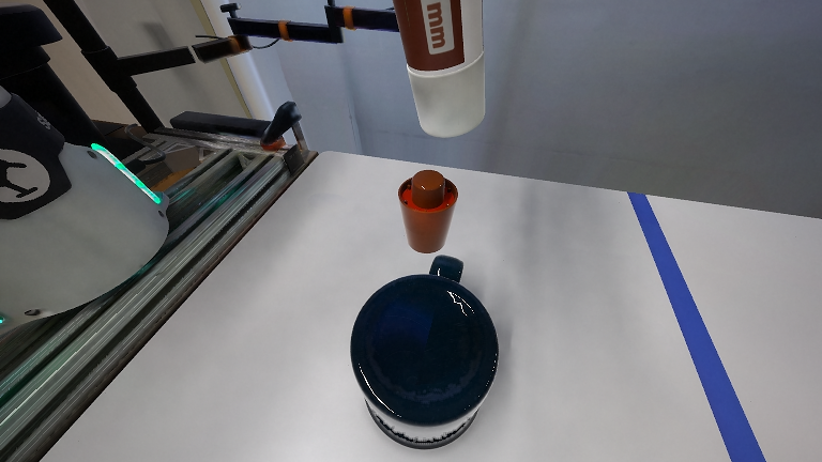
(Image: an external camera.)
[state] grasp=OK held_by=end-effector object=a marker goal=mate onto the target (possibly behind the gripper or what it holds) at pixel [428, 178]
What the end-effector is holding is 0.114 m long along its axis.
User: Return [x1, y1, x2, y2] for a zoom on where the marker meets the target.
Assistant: [260, 0, 550, 290]
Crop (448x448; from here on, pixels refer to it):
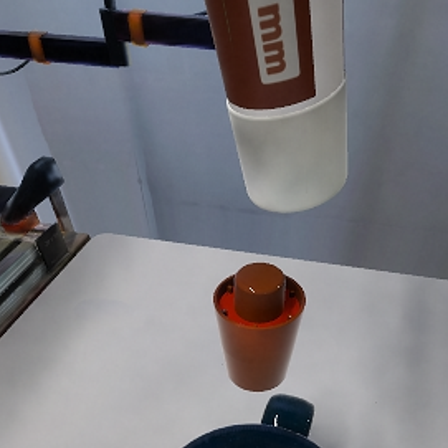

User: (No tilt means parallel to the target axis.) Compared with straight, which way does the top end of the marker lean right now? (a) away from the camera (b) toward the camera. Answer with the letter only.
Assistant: b

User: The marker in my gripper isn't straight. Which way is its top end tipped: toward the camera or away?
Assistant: Toward the camera.

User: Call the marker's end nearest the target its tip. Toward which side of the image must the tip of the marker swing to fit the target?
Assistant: Left

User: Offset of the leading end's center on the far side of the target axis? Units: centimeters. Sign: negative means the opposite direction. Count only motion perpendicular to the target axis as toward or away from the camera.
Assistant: 0.75

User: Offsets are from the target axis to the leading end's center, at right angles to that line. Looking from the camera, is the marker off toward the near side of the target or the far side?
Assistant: Far side

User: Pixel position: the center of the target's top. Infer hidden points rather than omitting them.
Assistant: (259, 275)

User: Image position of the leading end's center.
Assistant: (296, 181)

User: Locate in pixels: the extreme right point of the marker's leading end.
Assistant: (347, 173)

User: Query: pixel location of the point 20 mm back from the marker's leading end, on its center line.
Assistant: (280, 53)

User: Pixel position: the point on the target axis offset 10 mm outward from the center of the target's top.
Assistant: (261, 229)

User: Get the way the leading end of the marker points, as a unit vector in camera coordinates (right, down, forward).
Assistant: [0.23, 0.55, 0.80]

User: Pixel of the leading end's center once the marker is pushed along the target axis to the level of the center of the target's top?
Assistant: (289, 254)
